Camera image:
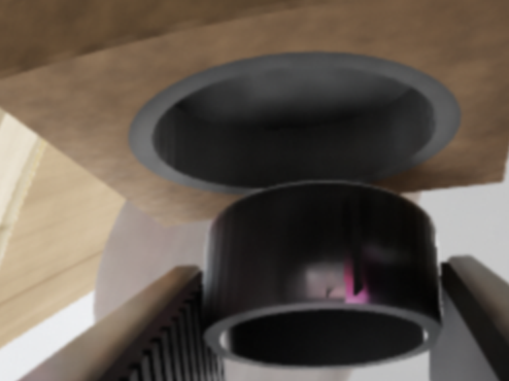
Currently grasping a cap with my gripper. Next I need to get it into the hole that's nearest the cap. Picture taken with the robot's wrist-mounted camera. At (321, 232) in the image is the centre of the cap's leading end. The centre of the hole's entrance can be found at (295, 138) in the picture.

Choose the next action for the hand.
Tilt the cap's back end 3 deg right and 8 deg away from the camera, pivoting on its leading end. Shift the cap 2.6 mm left and 17.8 mm toward the camera. Then guide it straight in.
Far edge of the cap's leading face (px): (322, 274)
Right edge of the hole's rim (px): (436, 129)
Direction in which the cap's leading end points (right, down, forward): [-0.04, -0.96, 0.28]
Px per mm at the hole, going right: 7.6
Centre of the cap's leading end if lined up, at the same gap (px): (299, 194)
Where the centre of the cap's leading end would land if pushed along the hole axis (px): (317, 184)
